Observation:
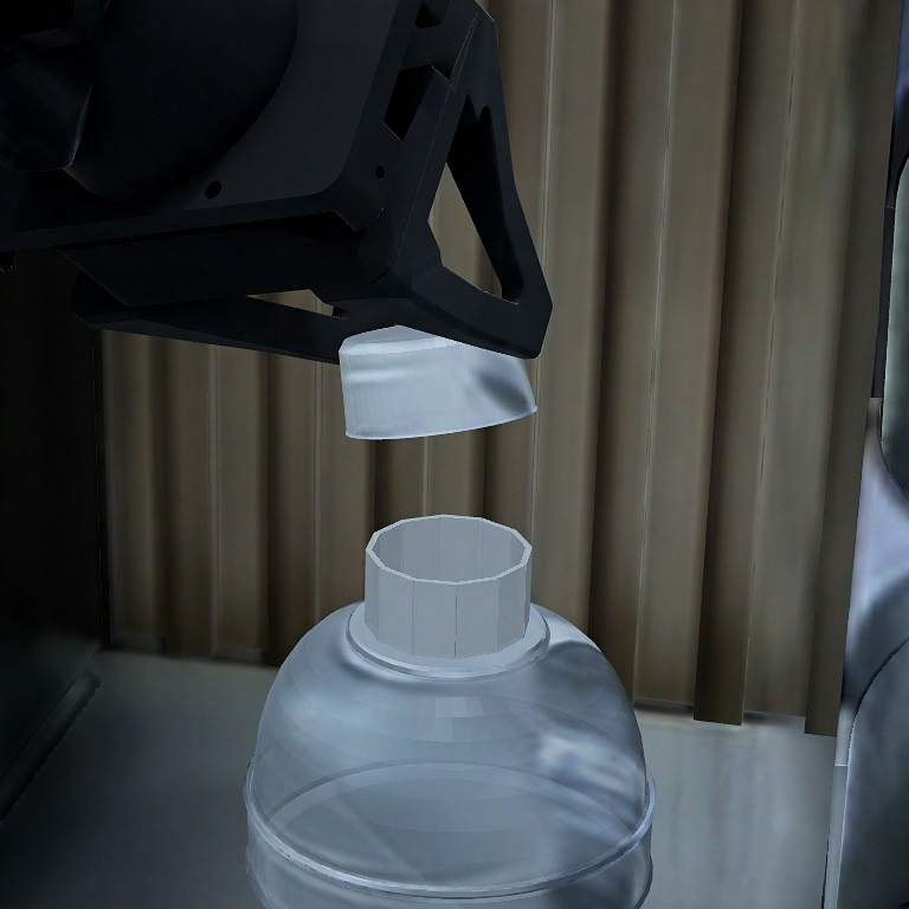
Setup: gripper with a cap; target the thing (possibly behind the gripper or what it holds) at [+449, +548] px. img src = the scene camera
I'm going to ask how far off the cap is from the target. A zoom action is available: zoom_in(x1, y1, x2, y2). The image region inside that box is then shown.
zoom_in(280, 290, 670, 680)
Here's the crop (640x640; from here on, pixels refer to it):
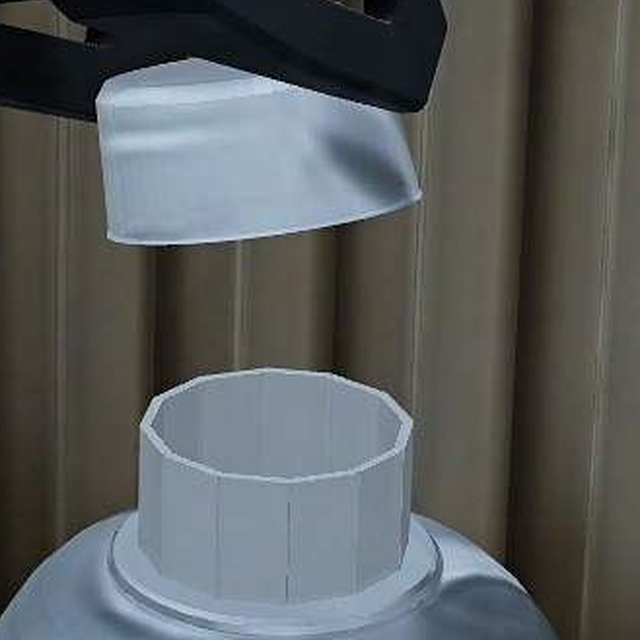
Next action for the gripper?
Tilt the cap's top 9° right and 14° closer to the camera, pivoting on its lower end. Shift the cap 2 mm right and 17 mm closer to the camera. Then slide it straight on.
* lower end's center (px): (264,214)
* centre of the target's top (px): (276,423)
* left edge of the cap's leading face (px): (106,234)
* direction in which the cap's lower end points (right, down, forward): [0.13, 0.98, 0.15]
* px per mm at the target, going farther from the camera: 3.1
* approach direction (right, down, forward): [-0.02, 0.92, 0.38]
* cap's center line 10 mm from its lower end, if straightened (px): (266,144)
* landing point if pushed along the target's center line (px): (261,369)
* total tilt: 16°
